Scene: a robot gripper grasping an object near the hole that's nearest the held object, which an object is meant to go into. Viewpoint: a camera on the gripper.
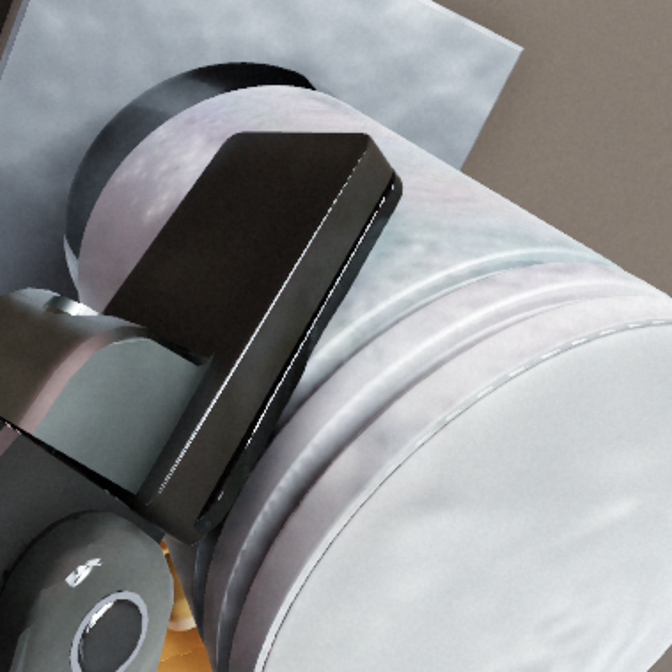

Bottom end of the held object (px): (253, 253)
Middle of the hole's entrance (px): (231, 222)
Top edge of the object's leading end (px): (255, 85)
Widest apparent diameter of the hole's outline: 328 px
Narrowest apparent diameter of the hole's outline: 284 px
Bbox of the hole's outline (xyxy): [63, 62, 378, 361]
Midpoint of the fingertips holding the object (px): (448, 287)
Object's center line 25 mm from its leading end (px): (323, 337)
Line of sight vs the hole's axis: 30 degrees
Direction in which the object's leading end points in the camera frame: [-0.40, -0.37, 0.84]
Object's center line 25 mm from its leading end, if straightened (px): (308, 335)

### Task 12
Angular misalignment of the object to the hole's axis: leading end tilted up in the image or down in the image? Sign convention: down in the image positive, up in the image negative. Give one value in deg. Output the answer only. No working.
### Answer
-2

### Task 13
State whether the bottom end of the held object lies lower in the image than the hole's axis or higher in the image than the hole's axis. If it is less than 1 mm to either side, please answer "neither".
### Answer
neither

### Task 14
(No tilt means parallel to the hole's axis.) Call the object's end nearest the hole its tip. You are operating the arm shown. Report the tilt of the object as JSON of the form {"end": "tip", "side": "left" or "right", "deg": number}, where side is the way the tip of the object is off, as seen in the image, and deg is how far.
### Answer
{"end": "tip", "side": "left", "deg": 5}
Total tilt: 6 degrees
